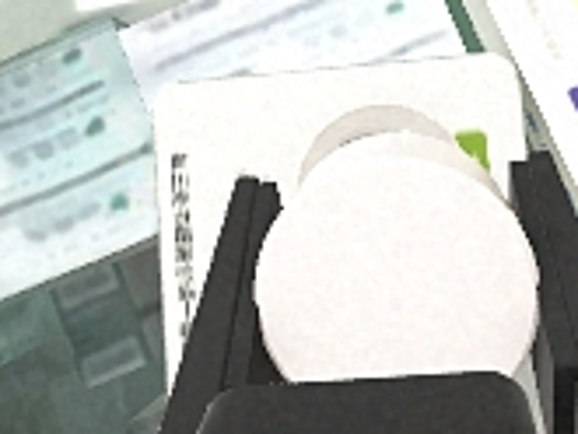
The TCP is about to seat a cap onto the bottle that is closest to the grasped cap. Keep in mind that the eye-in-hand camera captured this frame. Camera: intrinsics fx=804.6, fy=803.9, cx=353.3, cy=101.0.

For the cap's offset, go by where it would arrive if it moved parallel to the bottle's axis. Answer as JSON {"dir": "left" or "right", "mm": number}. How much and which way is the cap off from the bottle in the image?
{"dir": "right", "mm": 4.8}

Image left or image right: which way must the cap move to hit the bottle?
Image left

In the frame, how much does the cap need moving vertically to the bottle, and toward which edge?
9.8 mm, toward the top edge

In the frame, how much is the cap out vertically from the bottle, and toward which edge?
9.8 mm, toward the bottom edge

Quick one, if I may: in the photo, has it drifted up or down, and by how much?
Down, 9.8 mm

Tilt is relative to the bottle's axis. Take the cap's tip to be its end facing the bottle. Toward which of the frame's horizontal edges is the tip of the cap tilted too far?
Toward the top edge

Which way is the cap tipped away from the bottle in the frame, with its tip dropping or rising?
rising

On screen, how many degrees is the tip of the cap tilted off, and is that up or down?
11.2°, up
